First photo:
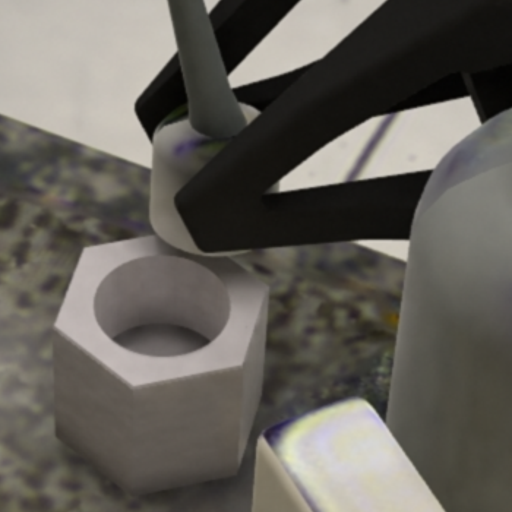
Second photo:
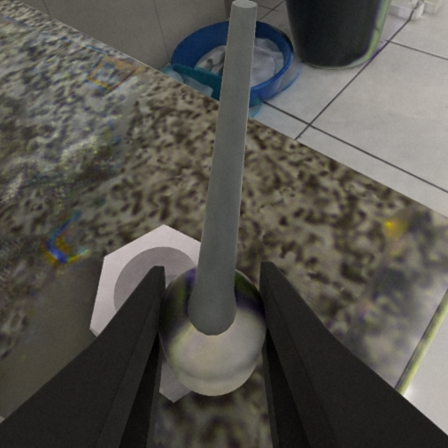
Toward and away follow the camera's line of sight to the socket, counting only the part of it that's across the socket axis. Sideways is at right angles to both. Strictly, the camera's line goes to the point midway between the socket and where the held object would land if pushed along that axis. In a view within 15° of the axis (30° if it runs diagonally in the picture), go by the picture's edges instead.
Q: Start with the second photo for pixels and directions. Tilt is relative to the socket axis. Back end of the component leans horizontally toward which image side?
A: Right
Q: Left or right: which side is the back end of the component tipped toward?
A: Right
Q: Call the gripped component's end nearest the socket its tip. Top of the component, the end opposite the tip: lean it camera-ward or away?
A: Away
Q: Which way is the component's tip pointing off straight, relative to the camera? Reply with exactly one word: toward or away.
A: away
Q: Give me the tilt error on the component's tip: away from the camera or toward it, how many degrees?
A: Away from the camera, 8°
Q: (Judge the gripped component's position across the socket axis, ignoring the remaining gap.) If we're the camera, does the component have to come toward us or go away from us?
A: away from us
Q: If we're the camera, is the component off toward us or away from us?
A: toward us
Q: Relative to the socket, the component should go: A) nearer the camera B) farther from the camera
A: B
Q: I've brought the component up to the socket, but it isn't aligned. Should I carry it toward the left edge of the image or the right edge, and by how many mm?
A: The left edge, 8 mm
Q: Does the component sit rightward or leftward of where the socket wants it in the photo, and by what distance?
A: Rightward, 8 mm
